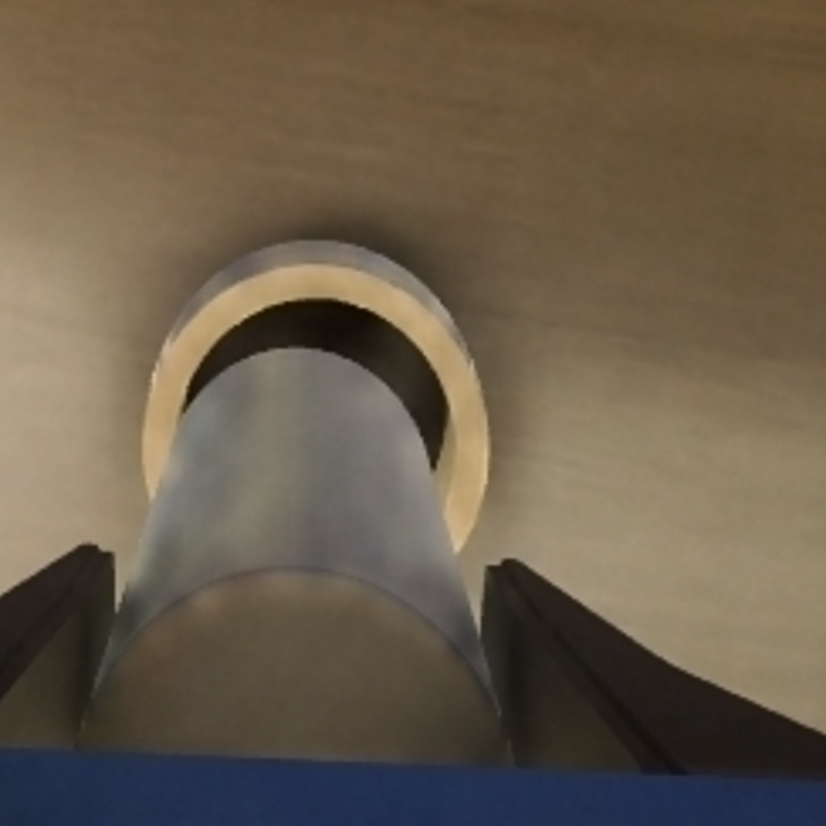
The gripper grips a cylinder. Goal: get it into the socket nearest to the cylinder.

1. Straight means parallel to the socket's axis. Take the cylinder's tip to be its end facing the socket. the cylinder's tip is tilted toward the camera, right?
no
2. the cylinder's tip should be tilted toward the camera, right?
yes
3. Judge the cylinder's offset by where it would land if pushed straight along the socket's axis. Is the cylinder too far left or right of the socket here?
left
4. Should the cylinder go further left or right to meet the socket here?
right
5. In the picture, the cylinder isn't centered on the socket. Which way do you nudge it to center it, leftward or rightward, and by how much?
Rightward, 2 mm
